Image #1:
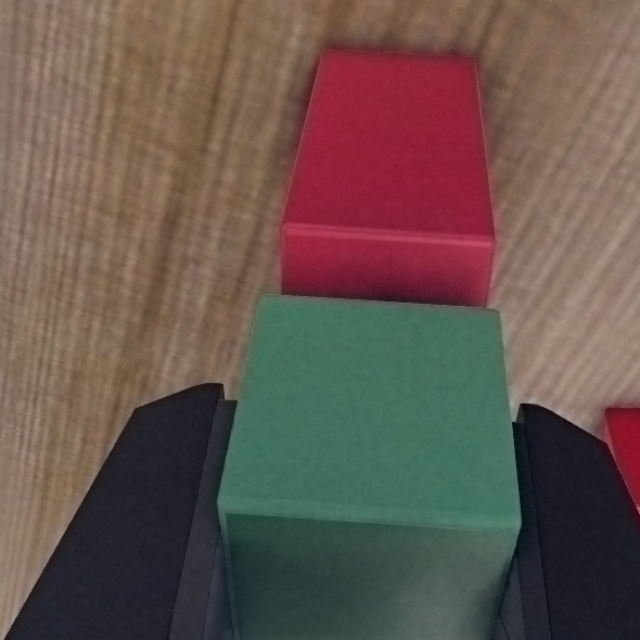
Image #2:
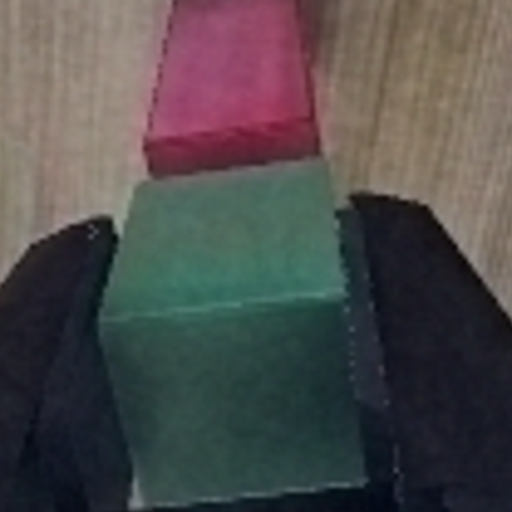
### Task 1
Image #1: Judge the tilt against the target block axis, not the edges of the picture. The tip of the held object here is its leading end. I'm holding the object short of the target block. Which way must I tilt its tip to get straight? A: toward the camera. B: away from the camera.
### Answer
B
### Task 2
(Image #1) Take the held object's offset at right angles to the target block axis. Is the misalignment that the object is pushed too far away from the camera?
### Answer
Yes
